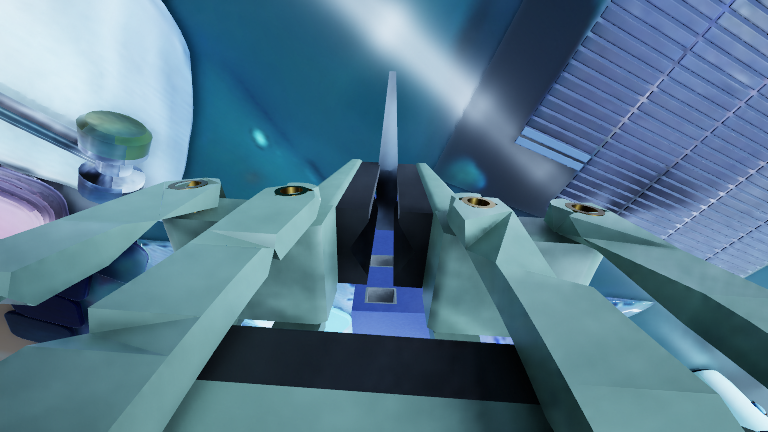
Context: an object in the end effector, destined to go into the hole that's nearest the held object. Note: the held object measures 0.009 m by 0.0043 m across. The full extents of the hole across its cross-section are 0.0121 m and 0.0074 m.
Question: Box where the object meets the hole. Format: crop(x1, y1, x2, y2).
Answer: crop(320, 160, 460, 300)
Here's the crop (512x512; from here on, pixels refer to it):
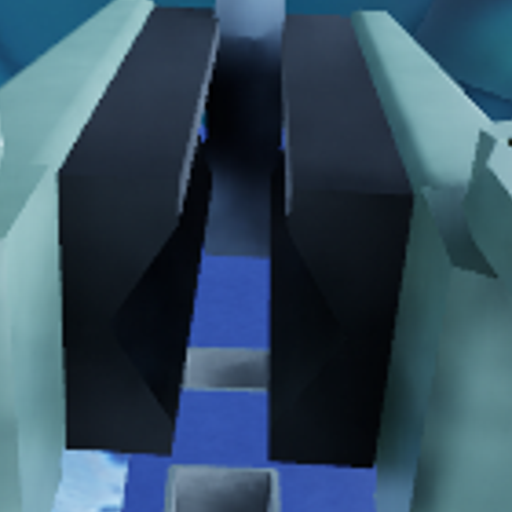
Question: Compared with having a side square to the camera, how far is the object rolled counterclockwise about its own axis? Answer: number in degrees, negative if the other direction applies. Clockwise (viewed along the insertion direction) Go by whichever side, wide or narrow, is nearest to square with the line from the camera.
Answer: -1
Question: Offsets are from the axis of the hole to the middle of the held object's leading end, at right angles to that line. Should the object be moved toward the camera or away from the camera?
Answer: away from the camera
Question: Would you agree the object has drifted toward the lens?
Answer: Yes
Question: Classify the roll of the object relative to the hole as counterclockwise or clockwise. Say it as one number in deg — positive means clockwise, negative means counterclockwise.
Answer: 2
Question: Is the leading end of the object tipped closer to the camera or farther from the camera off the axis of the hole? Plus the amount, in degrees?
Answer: Closer, 8°
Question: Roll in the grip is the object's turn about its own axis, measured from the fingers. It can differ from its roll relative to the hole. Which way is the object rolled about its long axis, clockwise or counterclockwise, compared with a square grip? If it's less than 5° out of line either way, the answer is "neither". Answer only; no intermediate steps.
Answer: neither
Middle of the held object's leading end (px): [238, 249]
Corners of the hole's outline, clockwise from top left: [185, 349], [268, 352], [269, 389], [182, 386]
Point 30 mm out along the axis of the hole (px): [235, 191]
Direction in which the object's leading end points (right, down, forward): [-0.04, 0.90, 0.44]
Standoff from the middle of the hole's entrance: 22.8 mm
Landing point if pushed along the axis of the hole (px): [231, 380]
